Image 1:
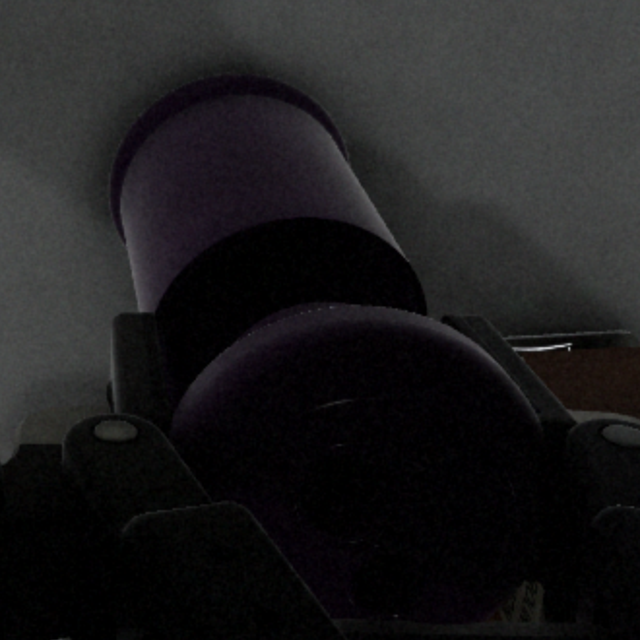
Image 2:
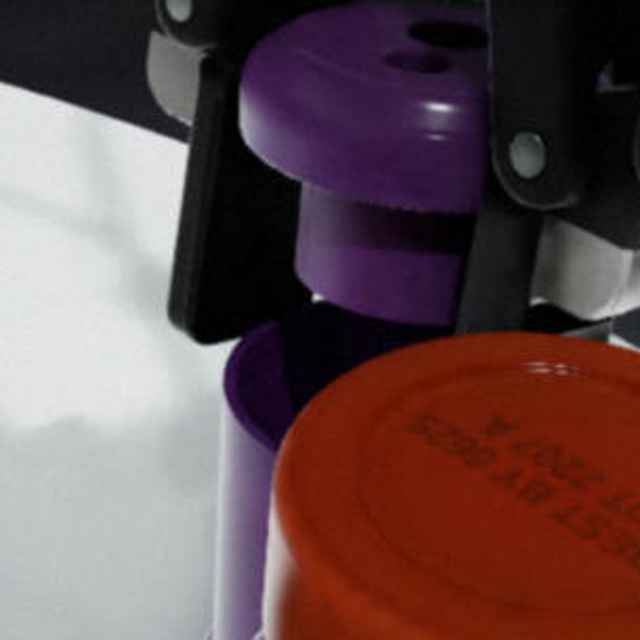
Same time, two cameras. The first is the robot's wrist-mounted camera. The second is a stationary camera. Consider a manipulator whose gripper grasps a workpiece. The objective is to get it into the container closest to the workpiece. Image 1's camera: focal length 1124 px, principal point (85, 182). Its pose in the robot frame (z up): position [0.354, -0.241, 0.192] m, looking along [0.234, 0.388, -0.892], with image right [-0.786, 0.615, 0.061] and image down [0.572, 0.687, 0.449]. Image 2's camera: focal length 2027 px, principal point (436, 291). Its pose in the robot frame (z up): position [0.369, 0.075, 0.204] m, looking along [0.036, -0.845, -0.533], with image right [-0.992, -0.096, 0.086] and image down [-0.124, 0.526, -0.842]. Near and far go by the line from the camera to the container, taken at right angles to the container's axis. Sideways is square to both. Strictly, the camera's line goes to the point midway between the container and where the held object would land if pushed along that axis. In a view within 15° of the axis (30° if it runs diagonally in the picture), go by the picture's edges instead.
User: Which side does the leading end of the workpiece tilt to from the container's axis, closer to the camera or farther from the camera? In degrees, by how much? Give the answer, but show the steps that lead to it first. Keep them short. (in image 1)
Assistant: If it were straight, the workpiece would be seen about 40° from end-on
It's seen about 32° from end-on
Its rear end leans 40 - 32 = 8° closer to the camera, so its leading end points farther from the camera
Final answer: Farther, 8 degrees
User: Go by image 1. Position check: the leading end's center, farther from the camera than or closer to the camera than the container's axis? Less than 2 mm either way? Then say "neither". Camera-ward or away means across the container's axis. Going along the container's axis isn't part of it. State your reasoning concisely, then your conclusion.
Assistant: Image 1: leading end at (318, 397), container at (288, 341)
Image 2: leading end at (410, 274), container at (388, 382)
Let g be the gap along the axis, d the offset away from image 1's camera, and s the offset to the right in image 1
s ≈ 1.1 mm
In image 1 it looks 8.5 mm out along the axis: 0.6 g + 0.8 d = 8.5
In image 2 it looks 13.8 mm out along the axis: 0.82 g - 0.54 d - 0.19 s = 13.8
Solving: g = 16.1 mm, d = -1.5 mm
Final answer: neither
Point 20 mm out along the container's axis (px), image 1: (321, 426)
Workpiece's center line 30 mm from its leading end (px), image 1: (366, 534)
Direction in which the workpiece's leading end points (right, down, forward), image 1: [0.02, -0.34, 0.94]
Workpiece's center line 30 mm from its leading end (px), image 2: (437, 45)
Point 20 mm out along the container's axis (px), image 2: (400, 251)
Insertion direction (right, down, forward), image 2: [-0.09, 0.84, 0.53]
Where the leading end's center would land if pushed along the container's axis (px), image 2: (400, 379)
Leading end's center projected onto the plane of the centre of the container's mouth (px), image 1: (292, 331)
